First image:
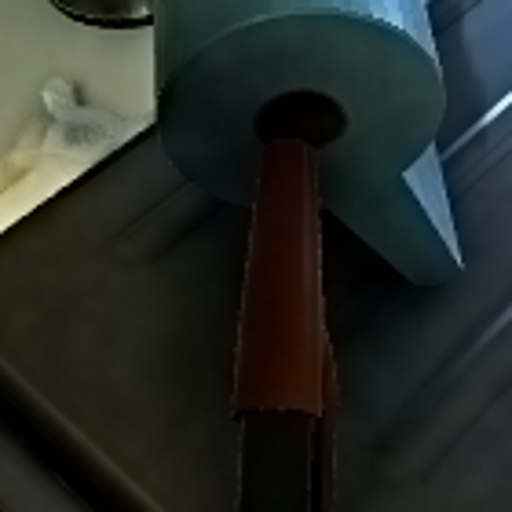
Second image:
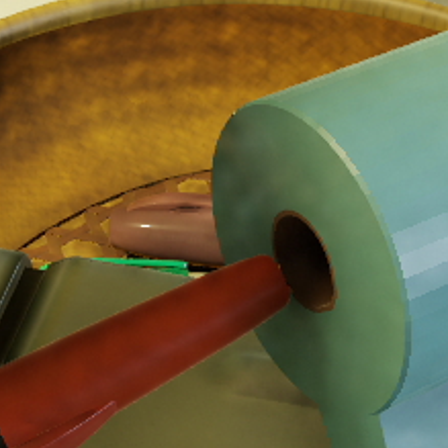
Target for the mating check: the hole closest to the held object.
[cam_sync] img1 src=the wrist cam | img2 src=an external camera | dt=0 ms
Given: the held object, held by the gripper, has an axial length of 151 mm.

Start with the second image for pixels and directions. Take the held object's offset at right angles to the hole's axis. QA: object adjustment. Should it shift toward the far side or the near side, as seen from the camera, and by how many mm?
Near side, 3 mm
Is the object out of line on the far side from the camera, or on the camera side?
On the far side from the camera, 3 mm.
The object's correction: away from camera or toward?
Toward the camera.
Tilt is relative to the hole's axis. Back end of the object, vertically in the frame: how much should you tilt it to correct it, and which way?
5°, up
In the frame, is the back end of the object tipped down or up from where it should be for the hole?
down
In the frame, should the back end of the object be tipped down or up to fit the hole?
up
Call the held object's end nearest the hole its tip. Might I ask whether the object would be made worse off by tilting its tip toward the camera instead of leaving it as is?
Yes
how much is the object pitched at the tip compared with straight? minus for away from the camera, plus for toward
+15°
